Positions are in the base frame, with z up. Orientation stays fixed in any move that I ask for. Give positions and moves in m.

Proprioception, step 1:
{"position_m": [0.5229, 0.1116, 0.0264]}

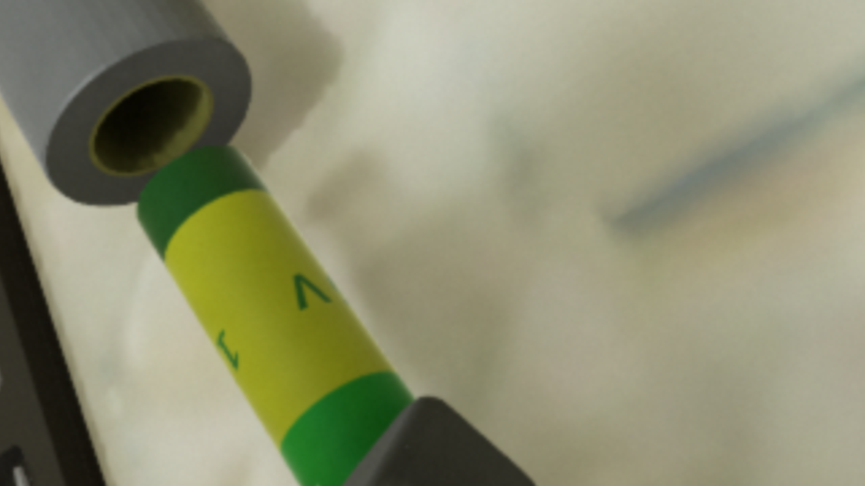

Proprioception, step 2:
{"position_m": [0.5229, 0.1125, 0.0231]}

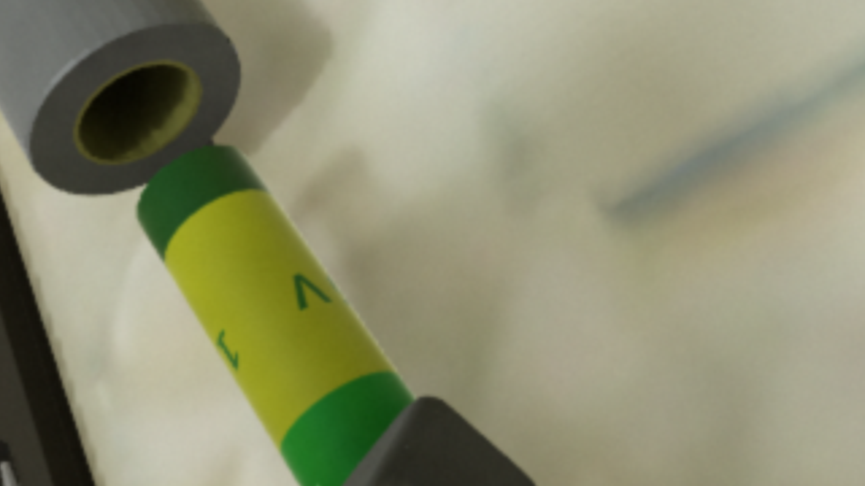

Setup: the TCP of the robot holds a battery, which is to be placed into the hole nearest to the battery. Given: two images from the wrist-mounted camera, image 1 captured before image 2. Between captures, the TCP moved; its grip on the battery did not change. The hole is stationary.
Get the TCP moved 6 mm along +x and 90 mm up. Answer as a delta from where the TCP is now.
[0.0060, 0.0000, 0.0900]
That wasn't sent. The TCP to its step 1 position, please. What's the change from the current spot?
[0.0000, -0.0009, 0.0033]
